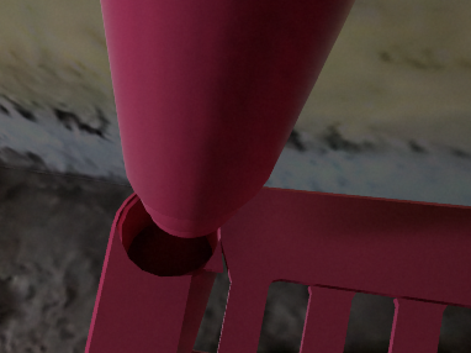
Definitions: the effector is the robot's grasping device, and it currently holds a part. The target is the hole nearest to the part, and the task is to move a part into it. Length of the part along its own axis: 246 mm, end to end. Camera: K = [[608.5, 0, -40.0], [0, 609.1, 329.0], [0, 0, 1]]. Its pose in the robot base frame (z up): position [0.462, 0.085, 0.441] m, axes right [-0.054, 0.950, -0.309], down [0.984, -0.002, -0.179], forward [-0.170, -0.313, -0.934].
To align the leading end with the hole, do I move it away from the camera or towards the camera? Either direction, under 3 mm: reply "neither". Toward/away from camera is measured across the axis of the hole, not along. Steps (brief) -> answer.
Leading end at (190, 196), hole at (169, 231)
Gap along the axis ≈ 10.7 mm
Pushed straight in, it lands at (188, 214)
Its miss has a component of 17.7 px away from the camera
Scale that way ≈ 4.21 px/mm
Offset = 17.7 / 4.21 = 4.2 mm
Final answer: towards

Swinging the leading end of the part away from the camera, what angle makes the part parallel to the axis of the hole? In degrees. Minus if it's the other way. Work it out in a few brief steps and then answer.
If it were straight, the part would be seen about 22° from end-on
It's seen about 18° from end-on
Its upper end leans 22 - 18 = 4° towards the camera, so its leading end points away from the camera
Final answer: -4

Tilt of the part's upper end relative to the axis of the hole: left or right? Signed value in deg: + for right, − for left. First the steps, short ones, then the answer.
Leading end at (190, 196)
50 mm back along its center line: (209, 76)
If it were straight, that would be at (207, 53)
The difference has a component of 3.1 px right
At about 8.04 px/mm, that's 3.1 / 8.04 = 0.4 mm
Its upper end leans asin(0.4 / 50) = 0° that way
Final answer: 0

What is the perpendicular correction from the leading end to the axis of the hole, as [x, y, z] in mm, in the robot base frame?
[3.9, -4.1, 0.0]

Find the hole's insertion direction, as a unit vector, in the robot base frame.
[0.00, 0.00, -1.00]

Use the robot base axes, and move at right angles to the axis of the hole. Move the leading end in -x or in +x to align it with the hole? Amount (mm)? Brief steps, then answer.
Move right ≈ -3.8 mm, along [0.08, 1.00, 0.00]
Move away from the camera ≈ -4.2 mm, along [-1.00, 0.08, 0.00]
x: -3.8 × 0.08 + -4.2 × -1.0 = 3.9 mm
Final answer: +x, 3.9 mm
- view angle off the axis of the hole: 19°
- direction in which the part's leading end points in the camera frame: [0.31, 0.11, 0.94]
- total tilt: 4°
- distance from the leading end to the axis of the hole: 5.7 mm
